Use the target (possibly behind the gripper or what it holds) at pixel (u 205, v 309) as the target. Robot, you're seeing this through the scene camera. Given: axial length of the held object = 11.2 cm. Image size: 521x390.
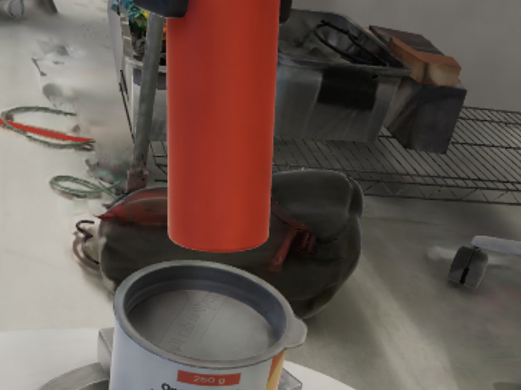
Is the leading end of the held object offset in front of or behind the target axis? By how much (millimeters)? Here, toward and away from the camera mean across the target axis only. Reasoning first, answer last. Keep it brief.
Bottom at (218, 237), target at (205, 309)
Gap along the axis ≈ 30.3 mm
Pushed straight in, it lands at (205, 309)
Its miss has a component of 0.5 px toward the viewer
Scale that way ≈ 1.56 px/mm
Offset = 0.5 / 1.56 = 0.3 mm
Answer: 0.3 mm in front
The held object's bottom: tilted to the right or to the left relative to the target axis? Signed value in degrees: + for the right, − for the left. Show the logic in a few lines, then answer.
Bottom at (218, 237)
50 mm back along its center line: (221, 88)
If it were straight, that would be at (244, 97)
The difference has a component of 24.5 px to the left
At about 3.2 px/mm, that's 24.5 / 3.2 = 7.7 mm
Its tail end leans asin(7.7 / 50) = 9° that way, so its bottom points to the right
Answer: 9
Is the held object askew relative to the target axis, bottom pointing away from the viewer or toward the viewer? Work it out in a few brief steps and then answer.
If it were straight, the held object would be seen about 61° from end-on
It's seen about 72° from end-on
Its tail end leans 72 - 61 = 11° away from the viewer, so its bottom points toward the viewer
Answer: Toward
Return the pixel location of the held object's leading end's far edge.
(222, 223)
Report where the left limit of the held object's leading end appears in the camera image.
(168, 235)
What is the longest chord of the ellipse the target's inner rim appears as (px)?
162
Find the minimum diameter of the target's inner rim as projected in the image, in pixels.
91
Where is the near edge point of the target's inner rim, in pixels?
(196, 358)
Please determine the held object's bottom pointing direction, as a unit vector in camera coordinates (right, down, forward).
[-0.04, 0.94, 0.35]
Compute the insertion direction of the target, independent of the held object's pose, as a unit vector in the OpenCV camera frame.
[-0.18, 0.84, 0.51]
